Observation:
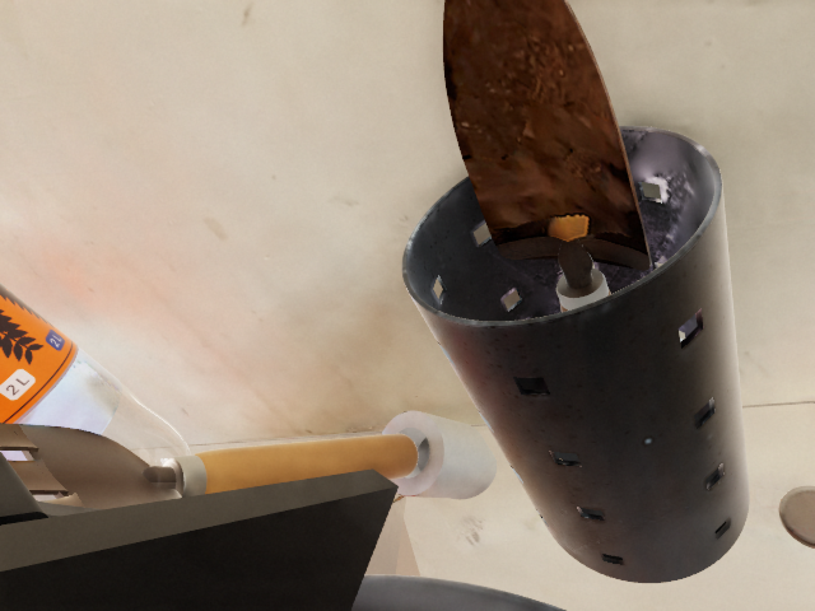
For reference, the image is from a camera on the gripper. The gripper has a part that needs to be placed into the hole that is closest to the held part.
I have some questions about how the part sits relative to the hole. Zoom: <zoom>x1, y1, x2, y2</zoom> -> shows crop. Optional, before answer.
<zoom>310, 360, 500, 550</zoom>
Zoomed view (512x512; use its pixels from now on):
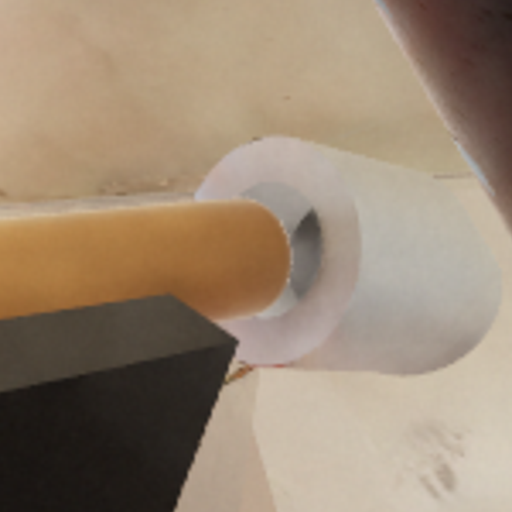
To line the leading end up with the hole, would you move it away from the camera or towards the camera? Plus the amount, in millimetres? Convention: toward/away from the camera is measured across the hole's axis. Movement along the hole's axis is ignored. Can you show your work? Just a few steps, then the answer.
Leading end at [252, 256], hole at [267, 248]
Gap along the axis ≈ 5.4 mm
Pushed straight in, it lands at [267, 258]
Its miss has a component of 1.9 px towards the camera
Scale that way ≈ 4.12 px/mm
Offset = 1.9 / 4.12 = 0.5 mm
Final answer: 0.5 mm away
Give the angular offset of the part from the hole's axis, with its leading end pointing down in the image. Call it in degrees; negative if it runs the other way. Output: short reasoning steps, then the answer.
Leading end at [252, 256]
50 mm back along its center line: [78, 271]
If it were straight, that would be at [80, 231]
The difference has a component of 39.5 px down in the image
At about 6.28 px/mm, that's 39.5 / 6.28 = 6.3 mm
Its back end leans asin(6.3 / 50) = 7° that way, so its leading end points up in the image
Final answer: -7
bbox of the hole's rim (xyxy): [215, 181, 322, 317]
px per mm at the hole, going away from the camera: 4.1
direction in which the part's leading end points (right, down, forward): [0.57, 0.18, 0.80]
